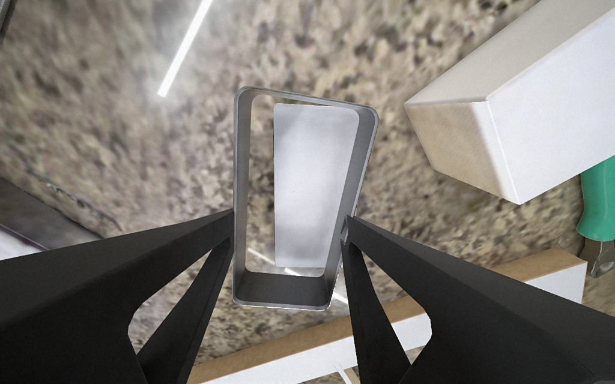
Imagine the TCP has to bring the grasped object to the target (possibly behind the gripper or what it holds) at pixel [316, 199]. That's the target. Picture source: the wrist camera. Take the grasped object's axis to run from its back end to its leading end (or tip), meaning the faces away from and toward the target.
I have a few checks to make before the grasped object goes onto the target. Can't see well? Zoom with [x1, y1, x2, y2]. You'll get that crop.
[90, 0, 460, 370]
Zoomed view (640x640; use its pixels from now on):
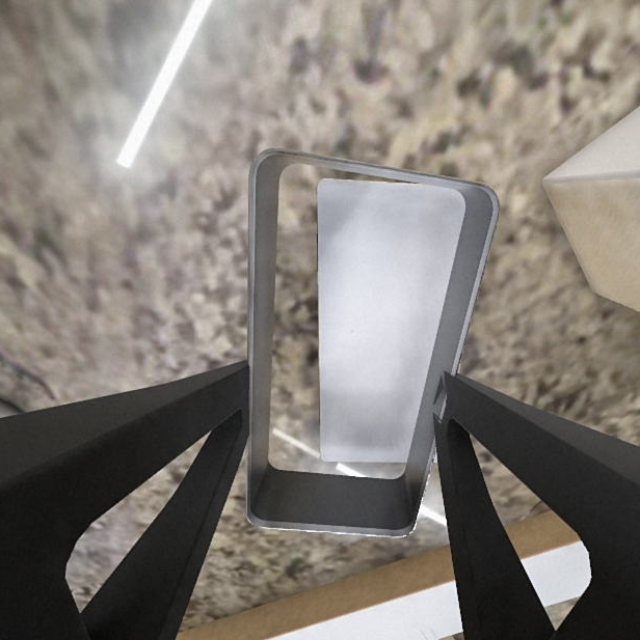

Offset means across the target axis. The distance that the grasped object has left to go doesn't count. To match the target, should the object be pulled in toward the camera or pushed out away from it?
Pushed out

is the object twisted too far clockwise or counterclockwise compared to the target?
clockwise
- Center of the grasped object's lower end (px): (353, 350)
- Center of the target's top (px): (391, 345)
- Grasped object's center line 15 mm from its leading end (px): (352, 373)
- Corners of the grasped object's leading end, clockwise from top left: (277, 156), (473, 188), (404, 481), (265, 469)
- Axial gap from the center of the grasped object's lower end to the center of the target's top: 7 mm
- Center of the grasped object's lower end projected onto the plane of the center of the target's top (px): (353, 342)
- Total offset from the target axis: 13 mm
